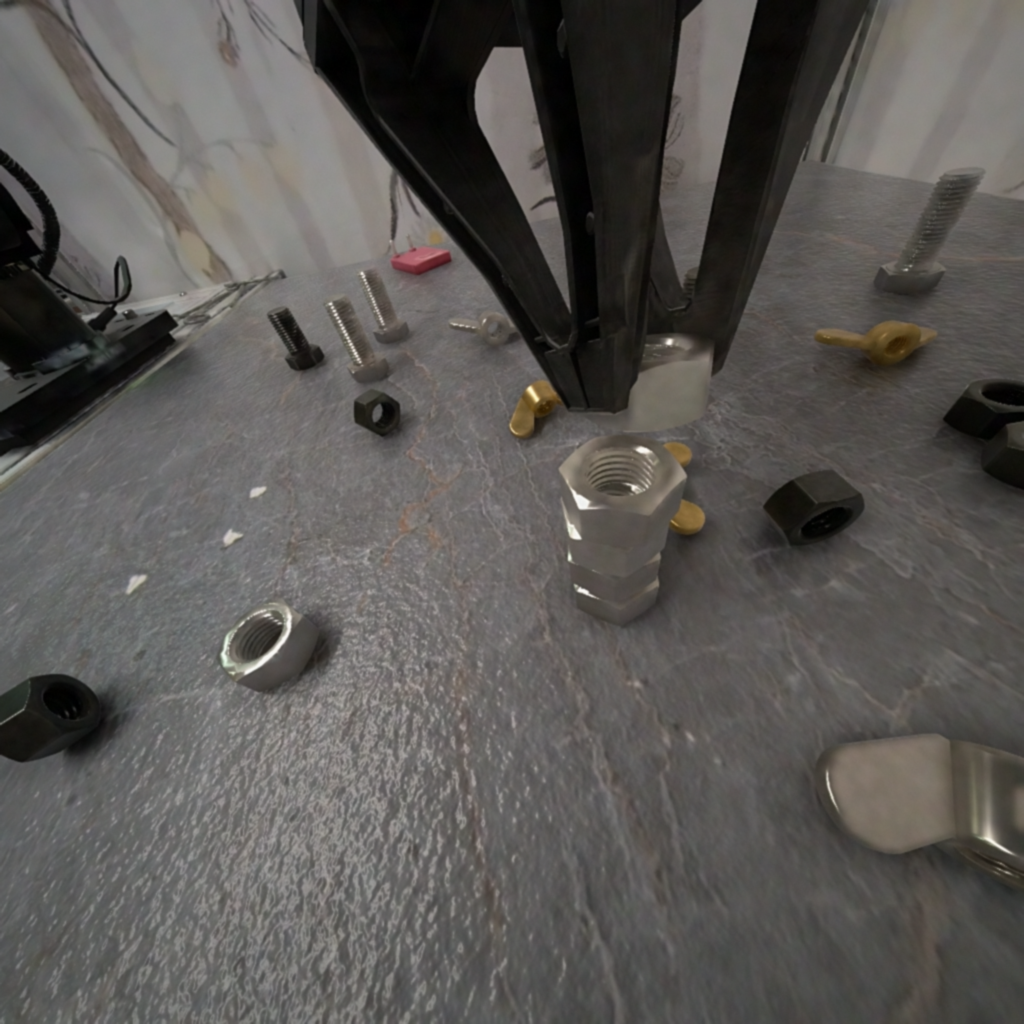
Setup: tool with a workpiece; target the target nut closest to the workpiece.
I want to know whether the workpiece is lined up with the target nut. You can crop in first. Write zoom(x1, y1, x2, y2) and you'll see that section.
zoom(510, 240, 820, 550)
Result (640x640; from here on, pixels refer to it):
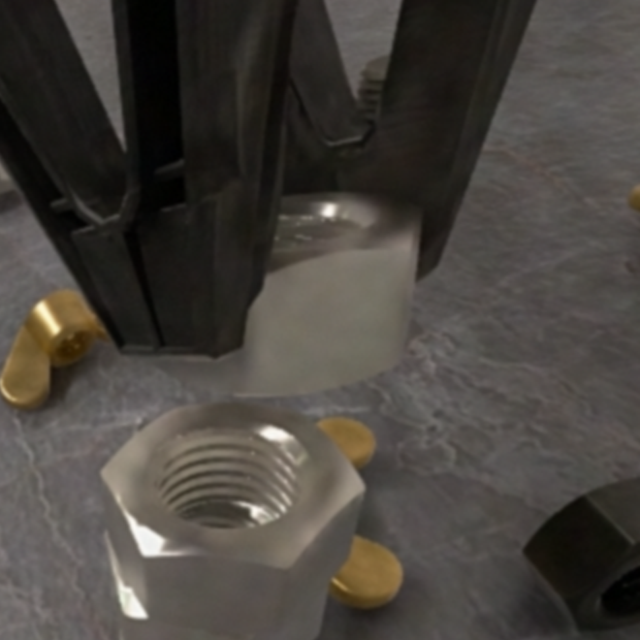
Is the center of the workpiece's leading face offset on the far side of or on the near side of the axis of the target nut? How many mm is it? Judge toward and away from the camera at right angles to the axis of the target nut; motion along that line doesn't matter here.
12 mm to the far side
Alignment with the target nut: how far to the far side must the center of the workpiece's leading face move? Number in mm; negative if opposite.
-12
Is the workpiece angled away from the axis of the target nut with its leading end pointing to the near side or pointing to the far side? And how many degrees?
13° to the near side
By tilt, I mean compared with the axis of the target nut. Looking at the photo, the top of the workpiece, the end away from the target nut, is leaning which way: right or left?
left
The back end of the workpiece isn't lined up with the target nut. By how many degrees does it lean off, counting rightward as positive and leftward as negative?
-4°
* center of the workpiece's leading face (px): [279, 351]
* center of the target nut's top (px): [227, 468]
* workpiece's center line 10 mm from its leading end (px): [281, 254]
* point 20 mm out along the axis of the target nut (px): [235, 292]
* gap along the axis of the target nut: 6 mm
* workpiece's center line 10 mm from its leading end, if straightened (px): [288, 262]
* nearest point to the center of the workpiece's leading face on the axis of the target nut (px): [229, 422]
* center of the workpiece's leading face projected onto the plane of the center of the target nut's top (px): [275, 398]
